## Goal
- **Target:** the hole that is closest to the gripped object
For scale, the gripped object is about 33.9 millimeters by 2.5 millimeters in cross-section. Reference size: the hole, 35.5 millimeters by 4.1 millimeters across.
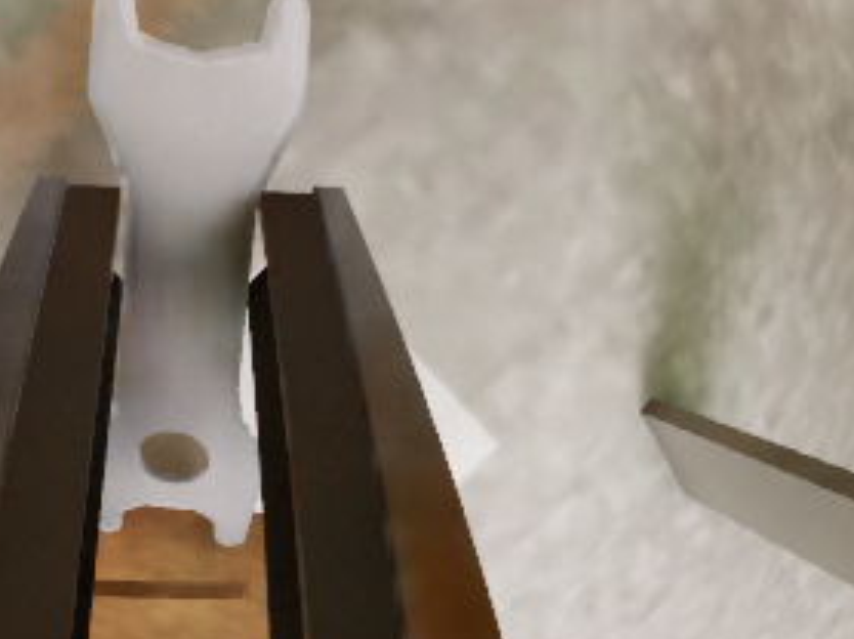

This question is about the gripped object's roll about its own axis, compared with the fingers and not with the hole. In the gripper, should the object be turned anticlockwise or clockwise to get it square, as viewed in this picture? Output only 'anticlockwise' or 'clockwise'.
anticlockwise
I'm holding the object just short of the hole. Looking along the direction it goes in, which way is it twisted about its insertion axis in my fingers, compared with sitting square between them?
Clockwise
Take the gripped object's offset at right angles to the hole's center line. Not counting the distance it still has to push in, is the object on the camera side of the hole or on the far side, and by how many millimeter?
On the far side, 8 mm.
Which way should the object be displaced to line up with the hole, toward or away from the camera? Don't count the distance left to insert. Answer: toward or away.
toward
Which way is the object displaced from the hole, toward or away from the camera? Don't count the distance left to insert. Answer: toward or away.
away
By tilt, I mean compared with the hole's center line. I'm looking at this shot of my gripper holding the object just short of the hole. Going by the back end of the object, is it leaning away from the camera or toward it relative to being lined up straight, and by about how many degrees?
Away from the camera, 8°
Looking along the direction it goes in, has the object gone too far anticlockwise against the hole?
No
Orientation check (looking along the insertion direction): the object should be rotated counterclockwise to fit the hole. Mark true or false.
True
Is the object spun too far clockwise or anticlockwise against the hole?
clockwise
